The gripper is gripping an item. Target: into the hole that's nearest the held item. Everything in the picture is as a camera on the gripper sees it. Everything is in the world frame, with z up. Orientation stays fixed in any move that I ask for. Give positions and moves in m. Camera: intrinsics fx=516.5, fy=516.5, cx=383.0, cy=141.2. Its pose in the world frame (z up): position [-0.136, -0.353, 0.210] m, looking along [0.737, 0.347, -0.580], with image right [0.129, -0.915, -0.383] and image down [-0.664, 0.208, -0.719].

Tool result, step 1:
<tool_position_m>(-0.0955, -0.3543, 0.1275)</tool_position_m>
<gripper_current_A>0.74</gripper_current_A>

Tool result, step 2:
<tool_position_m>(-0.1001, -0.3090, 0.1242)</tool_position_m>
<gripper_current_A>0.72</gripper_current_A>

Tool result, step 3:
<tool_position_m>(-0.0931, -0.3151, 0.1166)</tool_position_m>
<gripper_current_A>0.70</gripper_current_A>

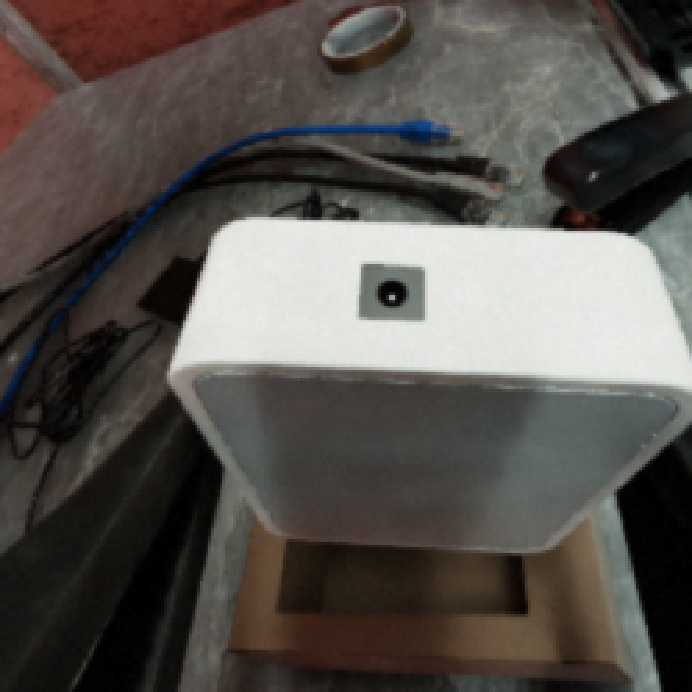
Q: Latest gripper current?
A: 0.70 A
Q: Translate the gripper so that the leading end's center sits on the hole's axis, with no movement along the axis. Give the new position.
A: (-0.1005, -0.3025, 0.1166)
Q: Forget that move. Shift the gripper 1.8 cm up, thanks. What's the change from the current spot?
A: (0.0000, 0.0000, 0.0180)
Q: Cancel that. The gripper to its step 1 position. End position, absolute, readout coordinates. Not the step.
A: (-0.0955, -0.3543, 0.1275)
